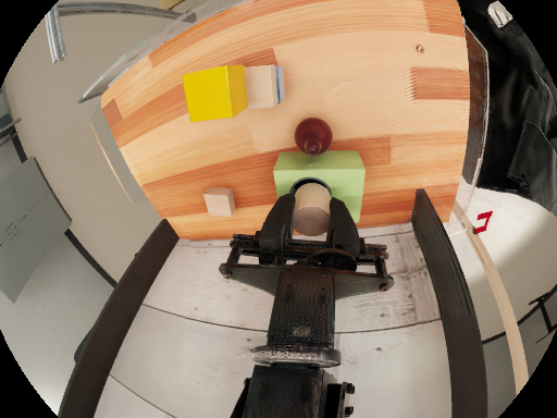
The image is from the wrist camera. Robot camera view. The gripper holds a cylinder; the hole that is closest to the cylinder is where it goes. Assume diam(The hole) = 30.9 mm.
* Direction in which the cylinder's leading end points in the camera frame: [0.16, -0.62, 0.77]
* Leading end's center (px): [312, 197]
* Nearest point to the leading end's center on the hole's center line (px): [310, 195]
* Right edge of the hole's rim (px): [329, 196]
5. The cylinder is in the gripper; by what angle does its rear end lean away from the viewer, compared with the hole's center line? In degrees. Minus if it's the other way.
0
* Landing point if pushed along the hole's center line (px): [312, 197]
